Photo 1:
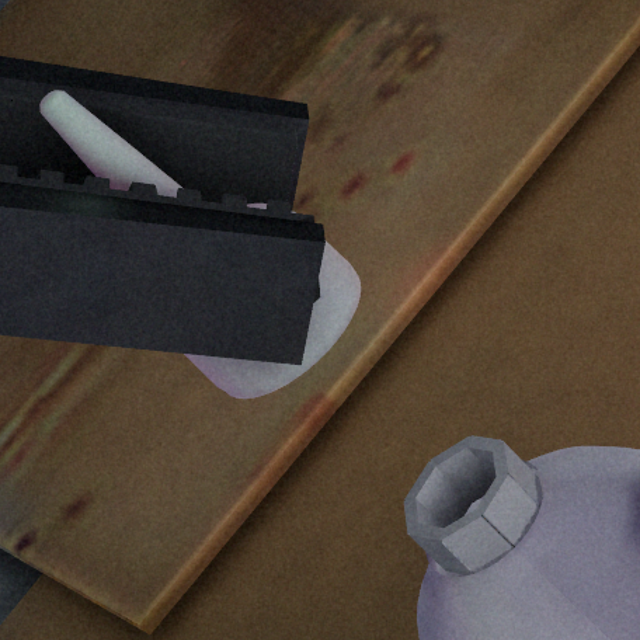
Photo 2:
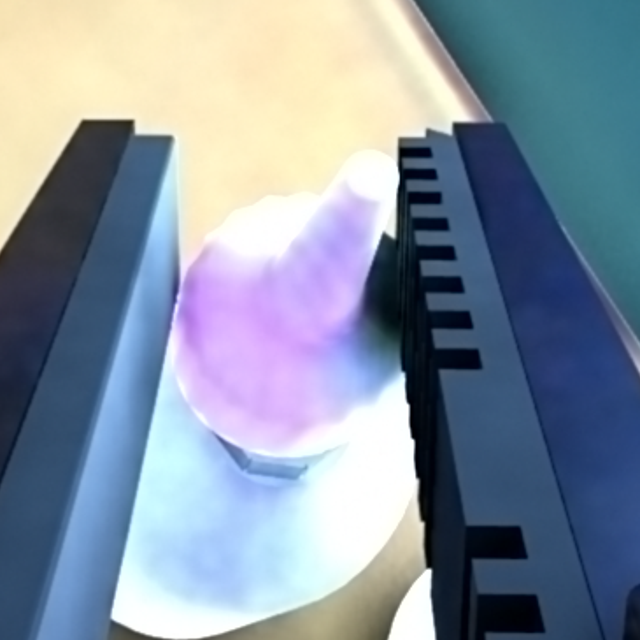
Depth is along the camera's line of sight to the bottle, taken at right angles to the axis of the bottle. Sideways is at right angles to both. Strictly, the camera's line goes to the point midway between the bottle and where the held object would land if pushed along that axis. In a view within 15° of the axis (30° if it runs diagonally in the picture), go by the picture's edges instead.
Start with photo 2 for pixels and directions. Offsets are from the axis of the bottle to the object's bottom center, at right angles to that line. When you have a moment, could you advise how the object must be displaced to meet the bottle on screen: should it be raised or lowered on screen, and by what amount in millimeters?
Raised, 2 mm
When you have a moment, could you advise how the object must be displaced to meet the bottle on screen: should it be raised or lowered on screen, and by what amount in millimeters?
Raised, 2 mm
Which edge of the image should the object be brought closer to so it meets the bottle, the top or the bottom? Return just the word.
top
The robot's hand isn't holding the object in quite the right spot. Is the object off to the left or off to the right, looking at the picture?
It's off to the left.
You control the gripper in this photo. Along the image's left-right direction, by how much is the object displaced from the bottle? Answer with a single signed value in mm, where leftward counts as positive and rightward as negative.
+3 mm
